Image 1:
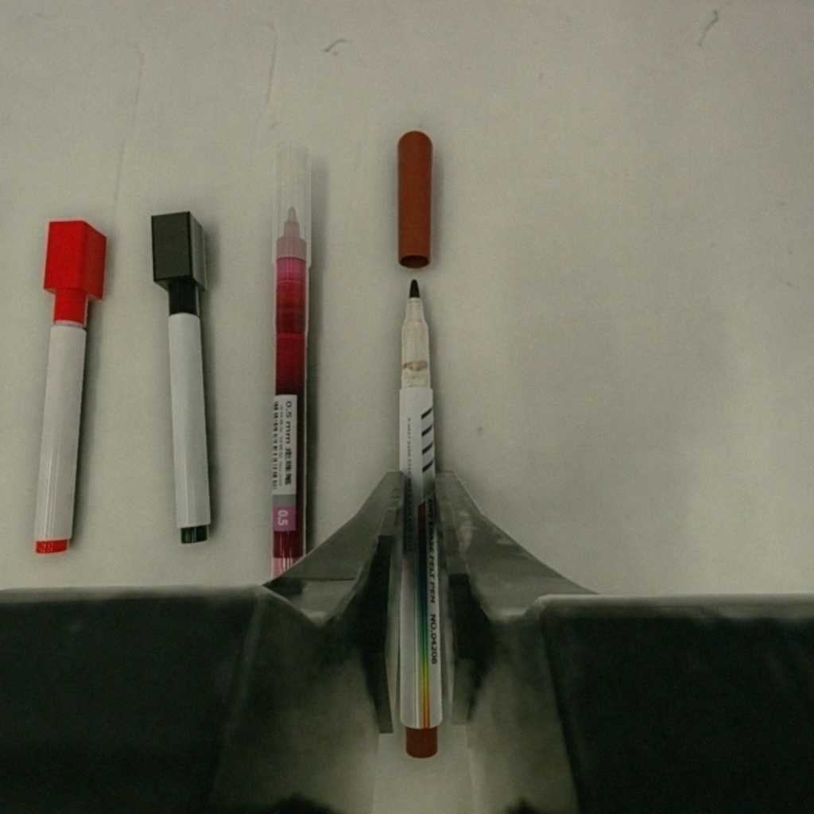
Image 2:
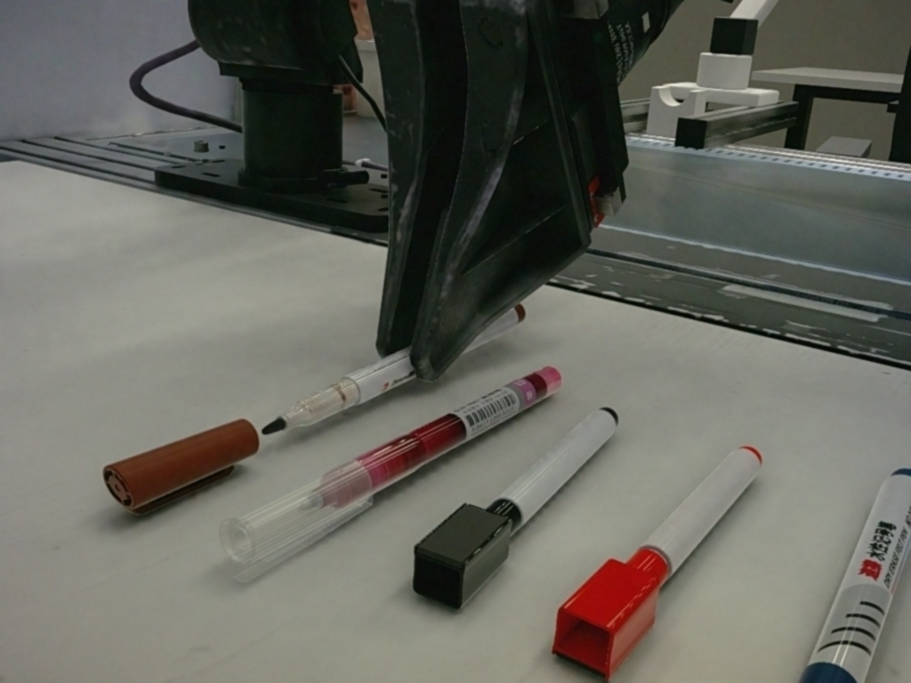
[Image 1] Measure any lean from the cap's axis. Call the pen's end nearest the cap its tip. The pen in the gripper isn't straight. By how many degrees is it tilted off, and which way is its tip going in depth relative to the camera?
3°, tip away from the camera
